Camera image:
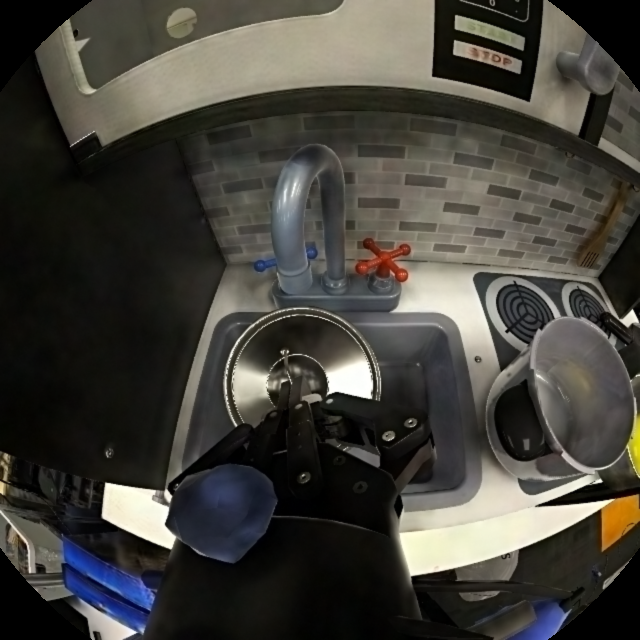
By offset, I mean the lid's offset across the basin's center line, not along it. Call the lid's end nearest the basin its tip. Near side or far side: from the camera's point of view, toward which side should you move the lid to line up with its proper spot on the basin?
Near side
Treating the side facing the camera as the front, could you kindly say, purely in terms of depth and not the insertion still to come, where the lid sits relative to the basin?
Behind it
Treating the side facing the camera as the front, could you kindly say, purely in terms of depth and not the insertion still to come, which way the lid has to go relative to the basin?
Toward the front
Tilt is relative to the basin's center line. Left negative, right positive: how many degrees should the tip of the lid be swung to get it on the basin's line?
-8°
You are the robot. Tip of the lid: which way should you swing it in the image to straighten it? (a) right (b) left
b
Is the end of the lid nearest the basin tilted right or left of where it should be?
right
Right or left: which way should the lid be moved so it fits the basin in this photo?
right
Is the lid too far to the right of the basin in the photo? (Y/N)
N
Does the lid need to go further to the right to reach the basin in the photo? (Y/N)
Y
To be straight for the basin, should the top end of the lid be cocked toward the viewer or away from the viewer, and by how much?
Away from the viewer, 20°
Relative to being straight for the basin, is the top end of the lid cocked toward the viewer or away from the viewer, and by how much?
Toward the viewer, 20°
